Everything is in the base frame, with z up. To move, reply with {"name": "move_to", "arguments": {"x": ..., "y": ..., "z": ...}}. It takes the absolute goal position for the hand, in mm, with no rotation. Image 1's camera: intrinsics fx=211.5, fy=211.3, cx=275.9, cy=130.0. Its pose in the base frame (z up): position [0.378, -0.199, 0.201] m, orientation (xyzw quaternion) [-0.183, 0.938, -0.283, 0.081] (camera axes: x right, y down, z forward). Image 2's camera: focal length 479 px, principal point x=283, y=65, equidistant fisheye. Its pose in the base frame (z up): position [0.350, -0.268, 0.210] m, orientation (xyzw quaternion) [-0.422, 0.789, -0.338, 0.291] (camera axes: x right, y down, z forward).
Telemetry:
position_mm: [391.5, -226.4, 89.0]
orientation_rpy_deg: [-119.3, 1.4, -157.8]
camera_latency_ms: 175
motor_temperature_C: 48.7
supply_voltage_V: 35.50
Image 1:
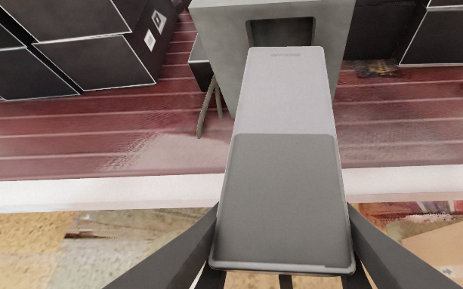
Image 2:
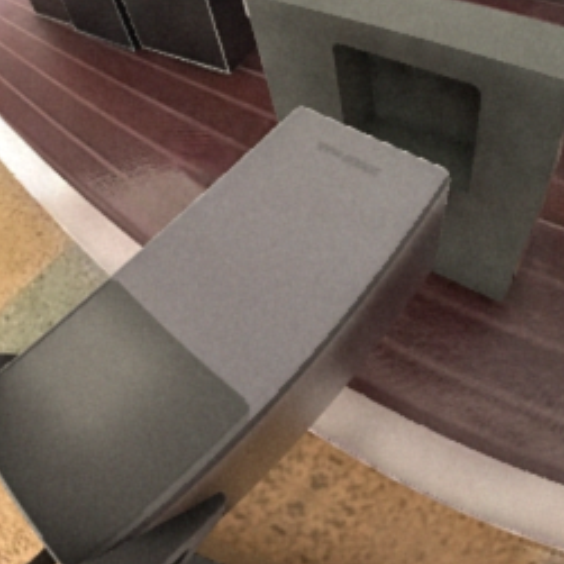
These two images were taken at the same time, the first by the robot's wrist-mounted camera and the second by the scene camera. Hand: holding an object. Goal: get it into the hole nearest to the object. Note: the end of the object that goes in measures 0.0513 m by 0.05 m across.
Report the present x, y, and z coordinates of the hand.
[391.5, -226.4, 89.0]
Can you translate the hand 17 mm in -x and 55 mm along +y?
{"name": "move_to", "arguments": {"x": 374.5, "y": -171.4, "z": 89.0}}
